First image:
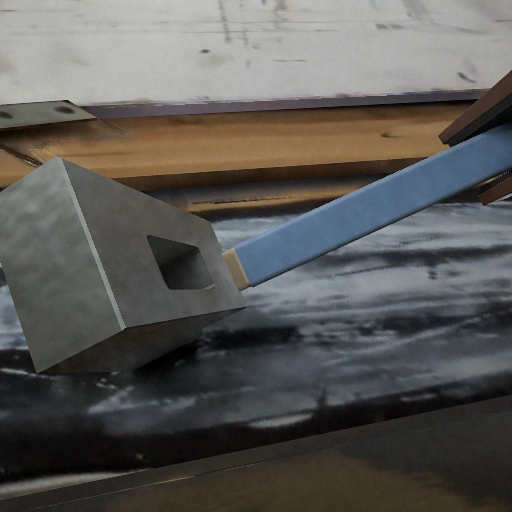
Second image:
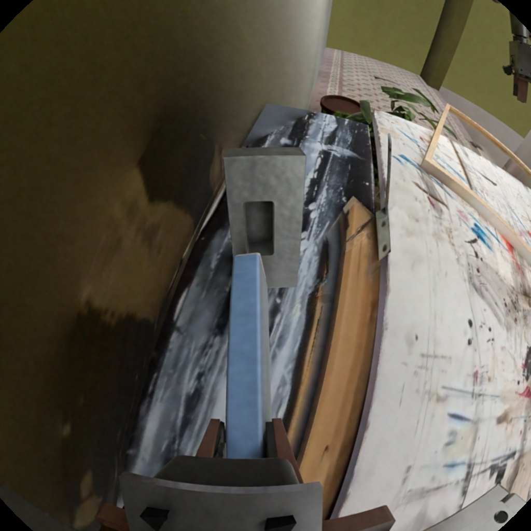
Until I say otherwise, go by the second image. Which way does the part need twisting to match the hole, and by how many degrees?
Clockwise, 7°
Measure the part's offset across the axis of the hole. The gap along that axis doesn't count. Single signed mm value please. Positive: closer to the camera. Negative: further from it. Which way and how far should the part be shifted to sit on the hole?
24.3
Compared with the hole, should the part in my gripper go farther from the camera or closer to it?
It should go closer to the camera.
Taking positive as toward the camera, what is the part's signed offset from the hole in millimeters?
-24.3 mm
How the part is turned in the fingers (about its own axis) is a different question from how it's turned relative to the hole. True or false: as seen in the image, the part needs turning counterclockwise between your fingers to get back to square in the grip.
False
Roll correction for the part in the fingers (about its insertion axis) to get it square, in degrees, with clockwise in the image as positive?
9°
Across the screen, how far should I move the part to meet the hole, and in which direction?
4.8 mm to the right
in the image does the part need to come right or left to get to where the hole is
right
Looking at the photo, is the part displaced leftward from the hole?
Yes
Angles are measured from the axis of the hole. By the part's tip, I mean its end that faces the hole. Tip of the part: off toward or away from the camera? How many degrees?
Toward, 13°
